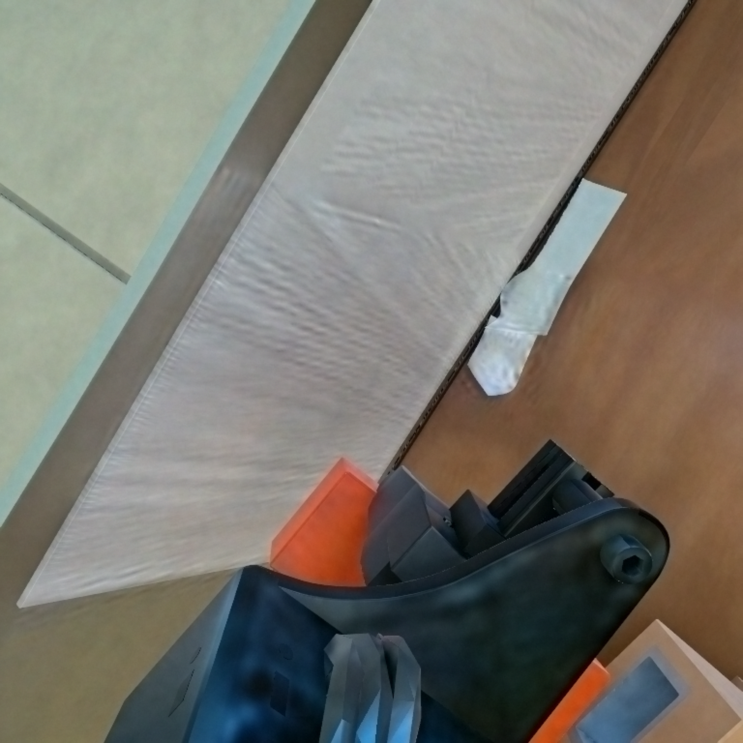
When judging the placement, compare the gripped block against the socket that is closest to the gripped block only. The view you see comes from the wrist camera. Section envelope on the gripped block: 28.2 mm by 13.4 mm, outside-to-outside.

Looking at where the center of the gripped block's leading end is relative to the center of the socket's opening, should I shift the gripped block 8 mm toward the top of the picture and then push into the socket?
No. Turn the gripped block 7° clockwise, as seen from its tail end. Then make that move, and push it straight in.
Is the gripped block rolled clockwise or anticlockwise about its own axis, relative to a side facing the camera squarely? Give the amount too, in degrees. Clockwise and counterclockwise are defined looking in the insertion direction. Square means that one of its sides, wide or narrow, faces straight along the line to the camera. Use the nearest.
15° clockwise
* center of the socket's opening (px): (624, 711)
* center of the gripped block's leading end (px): (564, 702)
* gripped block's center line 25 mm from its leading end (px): (496, 650)
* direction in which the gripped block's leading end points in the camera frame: [0.76, 0.63, 0.17]
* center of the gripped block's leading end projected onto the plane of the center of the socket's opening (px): (610, 738)
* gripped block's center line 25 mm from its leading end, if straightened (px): (497, 648)
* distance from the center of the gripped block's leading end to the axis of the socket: 8 mm
